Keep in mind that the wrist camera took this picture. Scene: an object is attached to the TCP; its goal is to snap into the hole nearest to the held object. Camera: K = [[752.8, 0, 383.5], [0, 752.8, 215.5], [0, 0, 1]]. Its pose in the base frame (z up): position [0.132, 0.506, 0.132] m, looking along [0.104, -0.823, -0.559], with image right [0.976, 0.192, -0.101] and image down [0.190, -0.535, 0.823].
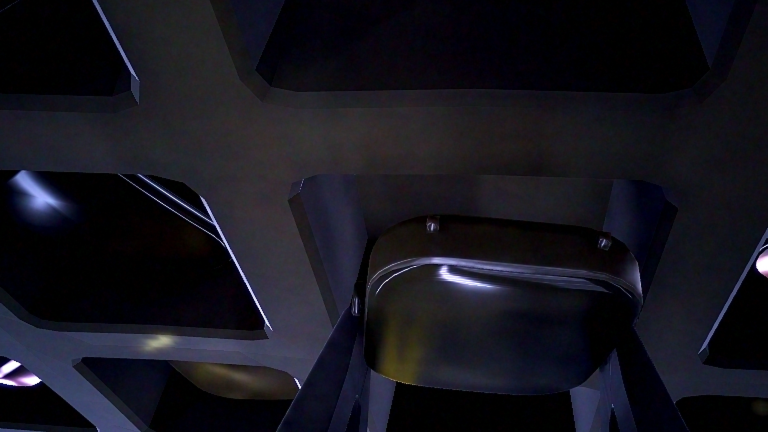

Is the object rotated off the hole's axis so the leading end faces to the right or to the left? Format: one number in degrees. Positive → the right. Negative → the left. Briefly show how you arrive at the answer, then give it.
Leading end at (488, 279)
10 mm back along its center line: (488, 333)
If it were straight, that would be at (487, 332)
The difference has a component of 1.1 px to the right
At about 6.15 px/mm, that's 1.1 / 6.15 = 0.2 mm
Its tail end leans asin(0.2 / 10) = 1° that way, so its leading end points to the left
=> -1
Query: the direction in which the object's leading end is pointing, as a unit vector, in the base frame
[-0.03, 0.04, -1.00]
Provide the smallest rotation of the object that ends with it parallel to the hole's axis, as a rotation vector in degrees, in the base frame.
[-2, -2, 0]
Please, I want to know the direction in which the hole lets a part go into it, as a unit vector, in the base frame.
[0.00, 0.00, -1.00]
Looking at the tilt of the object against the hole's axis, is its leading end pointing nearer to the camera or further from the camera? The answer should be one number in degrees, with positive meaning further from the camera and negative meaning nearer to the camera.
-3
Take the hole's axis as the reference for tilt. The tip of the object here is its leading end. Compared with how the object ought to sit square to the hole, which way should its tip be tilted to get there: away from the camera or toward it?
Away from the camera
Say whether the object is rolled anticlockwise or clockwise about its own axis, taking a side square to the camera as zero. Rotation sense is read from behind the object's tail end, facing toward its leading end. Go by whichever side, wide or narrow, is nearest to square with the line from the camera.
clockwise
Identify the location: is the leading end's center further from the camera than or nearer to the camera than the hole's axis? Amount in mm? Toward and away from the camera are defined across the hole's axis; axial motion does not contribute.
nearer, 10.5 mm
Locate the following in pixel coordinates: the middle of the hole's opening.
(476, 282)
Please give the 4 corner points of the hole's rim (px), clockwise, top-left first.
(279, 173), (688, 180), (619, 361), (340, 347)
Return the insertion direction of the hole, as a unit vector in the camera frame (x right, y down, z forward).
[0.10, -0.82, 0.56]
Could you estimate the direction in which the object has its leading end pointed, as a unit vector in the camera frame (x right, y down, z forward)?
[0.08, -0.85, 0.52]
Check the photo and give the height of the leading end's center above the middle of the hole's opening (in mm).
5.4 mm
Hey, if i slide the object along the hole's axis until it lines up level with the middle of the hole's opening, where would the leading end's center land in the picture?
(489, 253)
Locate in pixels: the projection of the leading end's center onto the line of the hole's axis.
(475, 307)
